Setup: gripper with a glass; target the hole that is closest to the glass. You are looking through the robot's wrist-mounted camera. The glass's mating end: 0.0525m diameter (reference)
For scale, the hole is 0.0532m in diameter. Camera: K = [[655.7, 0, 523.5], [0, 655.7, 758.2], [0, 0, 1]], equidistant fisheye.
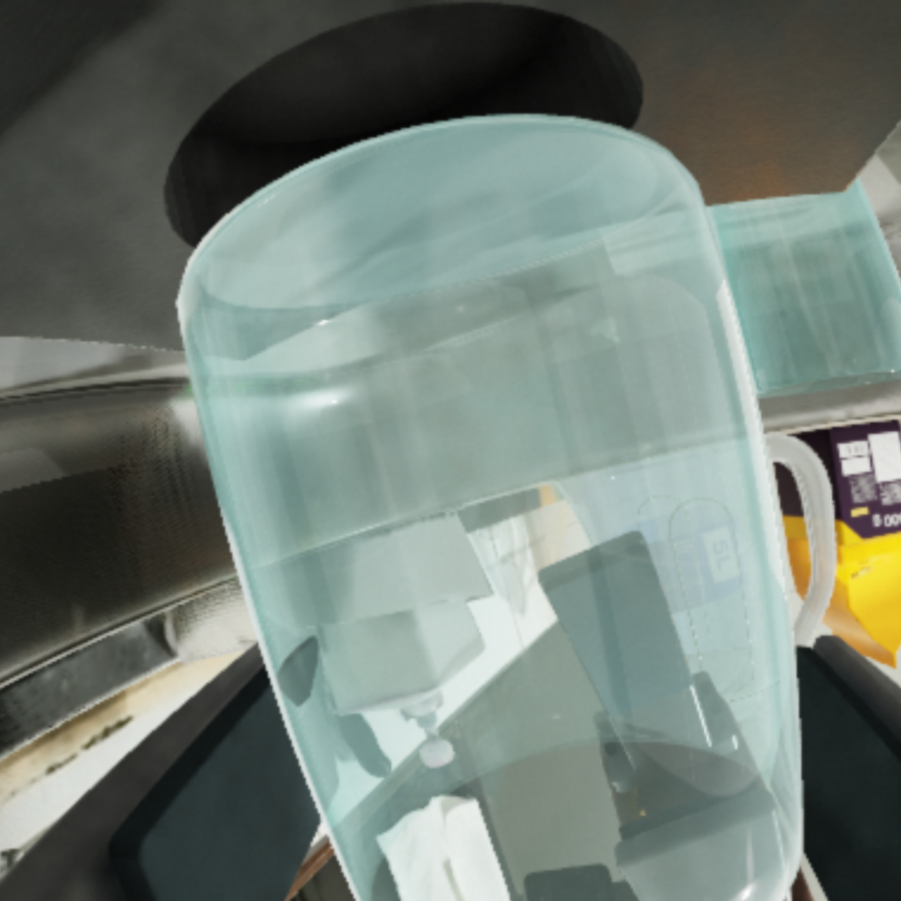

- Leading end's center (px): (433, 230)
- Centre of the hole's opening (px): (407, 158)
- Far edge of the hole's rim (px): (434, 238)
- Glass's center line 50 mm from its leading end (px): (542, 685)
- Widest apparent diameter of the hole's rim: 493 px
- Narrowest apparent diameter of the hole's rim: 229 px
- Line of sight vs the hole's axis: 59 degrees
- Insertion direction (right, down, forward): [-0.27, -0.89, -0.38]
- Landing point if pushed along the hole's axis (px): (401, 132)
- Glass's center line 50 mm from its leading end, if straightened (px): (567, 690)
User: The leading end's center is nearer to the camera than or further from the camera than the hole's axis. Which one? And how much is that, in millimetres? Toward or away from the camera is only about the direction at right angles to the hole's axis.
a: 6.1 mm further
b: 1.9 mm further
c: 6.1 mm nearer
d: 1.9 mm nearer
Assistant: c
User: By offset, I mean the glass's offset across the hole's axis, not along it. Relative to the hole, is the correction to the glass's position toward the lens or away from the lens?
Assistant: Away from the lens
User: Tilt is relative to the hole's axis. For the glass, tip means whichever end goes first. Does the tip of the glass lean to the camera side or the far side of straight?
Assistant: It leans to the camera side, by 4°.
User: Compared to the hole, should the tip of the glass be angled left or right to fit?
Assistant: Left.
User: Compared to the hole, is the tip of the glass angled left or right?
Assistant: Right.
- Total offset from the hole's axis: 6.1 mm
